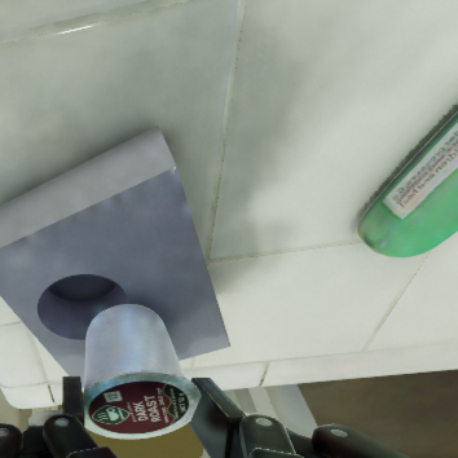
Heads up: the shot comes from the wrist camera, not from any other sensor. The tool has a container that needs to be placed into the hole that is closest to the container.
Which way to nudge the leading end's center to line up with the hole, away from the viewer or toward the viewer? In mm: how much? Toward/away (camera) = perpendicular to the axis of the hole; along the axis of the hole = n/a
15.5 mm toward
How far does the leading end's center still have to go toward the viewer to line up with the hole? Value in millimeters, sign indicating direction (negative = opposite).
15.5
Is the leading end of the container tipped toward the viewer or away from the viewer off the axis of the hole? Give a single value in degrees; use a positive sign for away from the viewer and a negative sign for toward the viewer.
1
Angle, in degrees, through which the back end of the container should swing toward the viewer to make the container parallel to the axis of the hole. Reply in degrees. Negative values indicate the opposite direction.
-1
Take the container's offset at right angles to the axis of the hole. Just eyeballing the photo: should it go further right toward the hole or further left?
It should go further left.
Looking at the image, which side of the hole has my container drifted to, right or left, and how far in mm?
Right, 18.5 mm
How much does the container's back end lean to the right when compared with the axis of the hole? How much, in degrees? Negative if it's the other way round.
1
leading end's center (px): (124, 328)
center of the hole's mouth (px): (83, 309)
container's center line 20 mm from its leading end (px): (129, 360)
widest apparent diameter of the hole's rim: 92 px
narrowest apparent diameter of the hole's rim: 65 px
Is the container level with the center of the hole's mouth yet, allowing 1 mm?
yes
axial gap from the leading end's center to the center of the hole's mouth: 0.4 mm
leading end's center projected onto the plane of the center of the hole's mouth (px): (124, 327)
